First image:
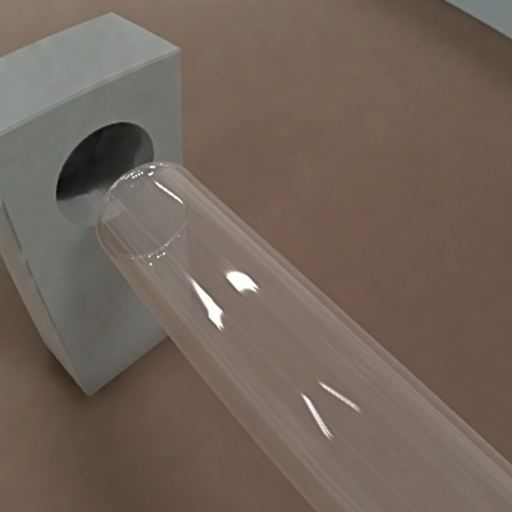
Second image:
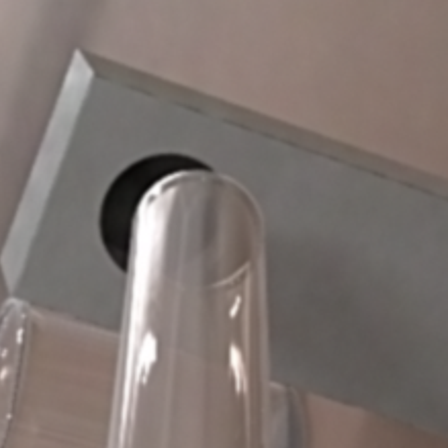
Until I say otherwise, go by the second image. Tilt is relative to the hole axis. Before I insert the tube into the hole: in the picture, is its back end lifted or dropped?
Dropped
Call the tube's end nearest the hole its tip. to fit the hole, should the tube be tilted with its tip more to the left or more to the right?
left
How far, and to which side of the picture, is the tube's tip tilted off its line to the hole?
10° to the right
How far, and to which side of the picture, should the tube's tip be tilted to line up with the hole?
10° to the left
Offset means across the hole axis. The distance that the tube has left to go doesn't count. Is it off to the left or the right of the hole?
right
